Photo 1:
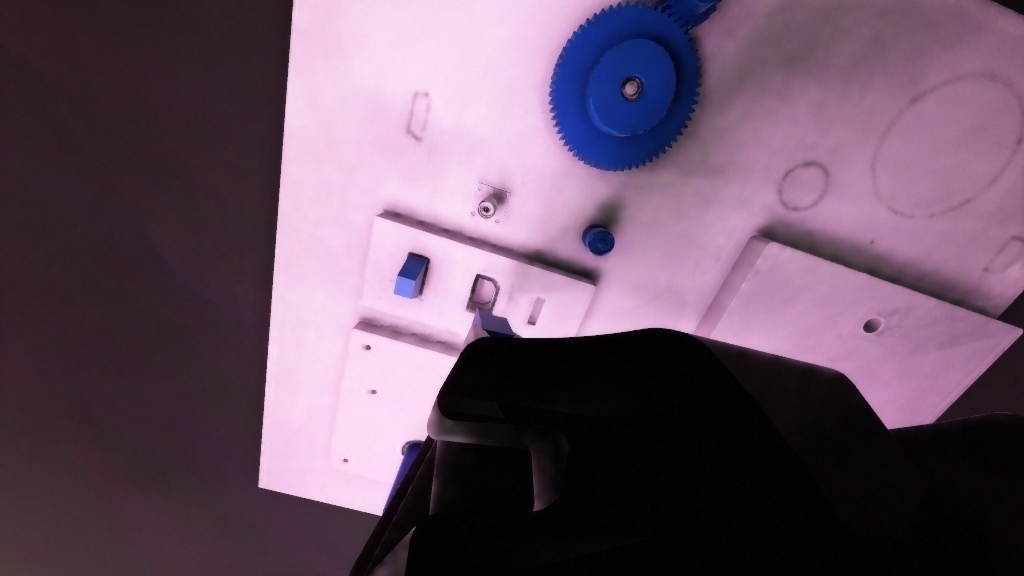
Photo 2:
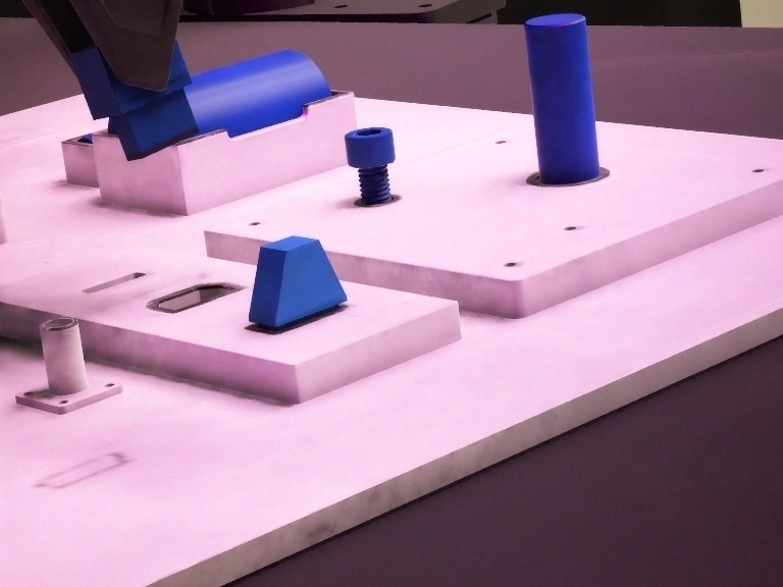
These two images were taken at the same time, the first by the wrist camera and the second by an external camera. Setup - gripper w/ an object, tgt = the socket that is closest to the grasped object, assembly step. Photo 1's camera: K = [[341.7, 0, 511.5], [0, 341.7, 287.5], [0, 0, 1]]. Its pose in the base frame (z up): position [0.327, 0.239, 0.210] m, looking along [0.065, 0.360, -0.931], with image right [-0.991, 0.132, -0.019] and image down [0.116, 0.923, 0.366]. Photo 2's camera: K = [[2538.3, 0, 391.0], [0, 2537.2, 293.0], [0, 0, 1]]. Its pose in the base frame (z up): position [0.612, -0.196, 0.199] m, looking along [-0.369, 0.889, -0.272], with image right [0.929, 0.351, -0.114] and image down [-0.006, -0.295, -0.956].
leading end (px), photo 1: (481, 327)
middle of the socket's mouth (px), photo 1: (483, 296)
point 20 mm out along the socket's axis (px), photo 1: (479, 313)
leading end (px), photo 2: (160, 147)
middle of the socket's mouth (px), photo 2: (192, 296)
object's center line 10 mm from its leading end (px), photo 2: (144, 106)
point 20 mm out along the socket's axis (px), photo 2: (180, 212)
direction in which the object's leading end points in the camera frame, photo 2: [0.33, 0.92, 0.20]
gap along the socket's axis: 35.4 mm
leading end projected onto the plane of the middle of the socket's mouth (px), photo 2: (181, 296)
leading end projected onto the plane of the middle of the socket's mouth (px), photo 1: (488, 295)

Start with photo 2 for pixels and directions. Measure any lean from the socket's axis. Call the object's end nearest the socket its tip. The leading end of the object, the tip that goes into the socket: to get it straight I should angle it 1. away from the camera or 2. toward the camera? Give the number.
1

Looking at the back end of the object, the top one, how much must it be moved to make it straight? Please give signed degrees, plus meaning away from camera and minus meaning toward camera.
-5°

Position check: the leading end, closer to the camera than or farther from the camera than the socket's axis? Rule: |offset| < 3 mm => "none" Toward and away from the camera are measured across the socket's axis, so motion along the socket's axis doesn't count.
none

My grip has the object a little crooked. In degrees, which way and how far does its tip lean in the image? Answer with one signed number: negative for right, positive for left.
-12°

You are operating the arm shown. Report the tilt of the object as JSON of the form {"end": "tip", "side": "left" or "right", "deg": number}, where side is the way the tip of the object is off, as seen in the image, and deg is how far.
{"end": "tip", "side": "right", "deg": 12}

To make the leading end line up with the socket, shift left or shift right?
right

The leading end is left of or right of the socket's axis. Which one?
left
